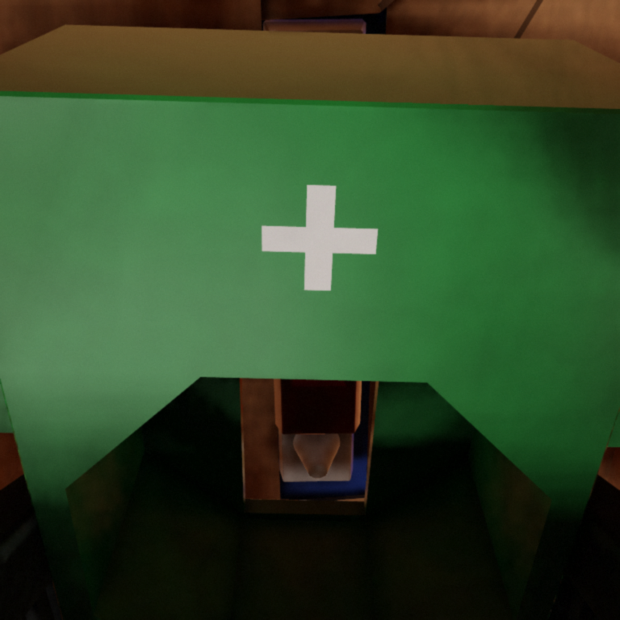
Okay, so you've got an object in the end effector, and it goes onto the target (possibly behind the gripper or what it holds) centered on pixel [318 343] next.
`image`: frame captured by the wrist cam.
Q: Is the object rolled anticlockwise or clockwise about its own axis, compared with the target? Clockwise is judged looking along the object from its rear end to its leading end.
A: Clockwise
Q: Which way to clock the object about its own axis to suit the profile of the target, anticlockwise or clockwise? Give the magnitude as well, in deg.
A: 1.8° anticlockwise
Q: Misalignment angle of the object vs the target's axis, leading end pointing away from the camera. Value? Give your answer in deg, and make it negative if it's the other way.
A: -2.7
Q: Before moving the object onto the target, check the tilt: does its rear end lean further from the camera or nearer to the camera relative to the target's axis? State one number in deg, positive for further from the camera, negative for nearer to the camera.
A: 2.7
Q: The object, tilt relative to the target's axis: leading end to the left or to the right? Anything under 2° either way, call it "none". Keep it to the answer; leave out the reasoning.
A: none
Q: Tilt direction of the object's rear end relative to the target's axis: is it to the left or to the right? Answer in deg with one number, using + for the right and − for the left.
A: -1.1
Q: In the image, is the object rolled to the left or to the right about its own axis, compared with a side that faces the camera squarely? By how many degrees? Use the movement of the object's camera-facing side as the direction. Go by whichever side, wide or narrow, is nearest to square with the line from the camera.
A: 1.1° right
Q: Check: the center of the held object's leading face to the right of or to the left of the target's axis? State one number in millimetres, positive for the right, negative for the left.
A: -2
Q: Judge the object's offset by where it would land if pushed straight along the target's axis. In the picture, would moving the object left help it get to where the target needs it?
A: No
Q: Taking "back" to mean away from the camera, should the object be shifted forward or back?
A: back
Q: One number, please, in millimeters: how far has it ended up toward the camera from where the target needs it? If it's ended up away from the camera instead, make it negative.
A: +4 mm
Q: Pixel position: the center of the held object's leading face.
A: (308, 385)
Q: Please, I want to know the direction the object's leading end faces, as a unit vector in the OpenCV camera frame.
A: [0.00, -0.51, 0.86]
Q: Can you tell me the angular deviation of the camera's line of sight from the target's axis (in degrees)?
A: 31.1
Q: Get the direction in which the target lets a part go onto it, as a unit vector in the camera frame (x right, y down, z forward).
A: [-0.01, -0.47, 0.88]
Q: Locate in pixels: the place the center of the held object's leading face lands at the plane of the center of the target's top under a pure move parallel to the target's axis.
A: (307, 325)
